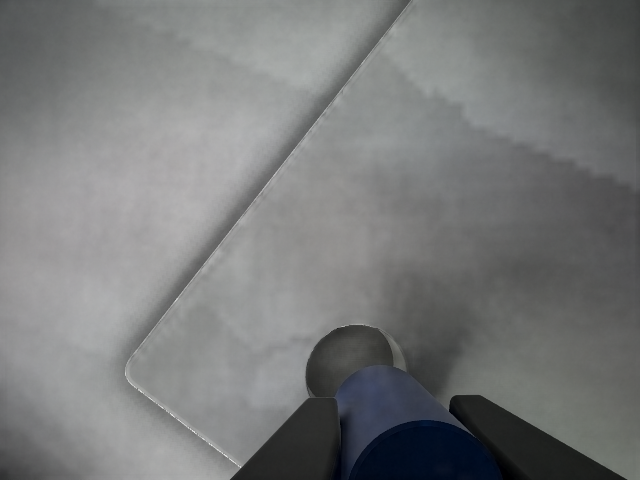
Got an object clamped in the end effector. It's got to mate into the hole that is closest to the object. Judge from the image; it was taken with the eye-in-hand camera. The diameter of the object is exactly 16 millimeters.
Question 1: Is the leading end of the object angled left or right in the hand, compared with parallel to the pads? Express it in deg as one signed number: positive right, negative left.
0

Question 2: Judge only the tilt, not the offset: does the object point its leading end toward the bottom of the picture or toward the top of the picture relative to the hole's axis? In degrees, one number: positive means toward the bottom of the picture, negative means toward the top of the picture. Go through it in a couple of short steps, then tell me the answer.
Leading end at [380, 414]
30 mm back along its center line: [402, 457]
If it were straight, that would be at [416, 464]
The difference has a component of 7.3 px toward the top of the picture
At about 8.13 px/mm, that's 7.3 / 8.13 = 0.9 mm
Its rear end leans asin(0.9 / 30) = 2° that way, so its leading end points toward the bottom of the picture
Answer: 2

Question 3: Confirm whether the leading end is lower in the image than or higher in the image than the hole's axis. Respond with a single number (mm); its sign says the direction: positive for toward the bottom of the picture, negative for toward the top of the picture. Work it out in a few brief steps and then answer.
Leading end at [380, 414], hole at [356, 375]
Gap along the axis ≈ 2.7 mm
Pushed straight in, it lands at [378, 411]
Its miss has a component of 35.6 px toward the bottom of the picture
Scale that way ≈ 6.05 px/mm
Offset = 35.6 / 6.05 = 5.9 mm
Answer: 5.9

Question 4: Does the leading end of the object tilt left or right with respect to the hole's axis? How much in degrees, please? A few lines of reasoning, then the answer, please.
Leading end at [380, 414]
30 mm back along its center line: [402, 457]
If it were straight, that would be at [416, 464]
The difference has a component of 13.7 px left
At about 8.01 px/mm, that's 13.7 / 8.01 = 1.7 mm
Its rear end leans asin(1.7 / 30) = 3° that way, so its leading end points right
Answer: right, 3°

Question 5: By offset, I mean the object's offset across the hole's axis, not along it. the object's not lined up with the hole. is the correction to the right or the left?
to the left

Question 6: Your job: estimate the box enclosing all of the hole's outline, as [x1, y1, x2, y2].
[306, 324, 407, 426]

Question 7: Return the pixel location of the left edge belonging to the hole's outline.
[305, 376]

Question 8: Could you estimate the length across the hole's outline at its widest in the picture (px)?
102 px

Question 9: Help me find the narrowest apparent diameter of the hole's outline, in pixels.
100 px

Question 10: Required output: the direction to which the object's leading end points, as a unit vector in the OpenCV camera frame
[-0.01, 0.05, 1.00]

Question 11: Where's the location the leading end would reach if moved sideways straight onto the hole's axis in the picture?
[358, 378]

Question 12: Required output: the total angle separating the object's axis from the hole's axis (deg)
4°
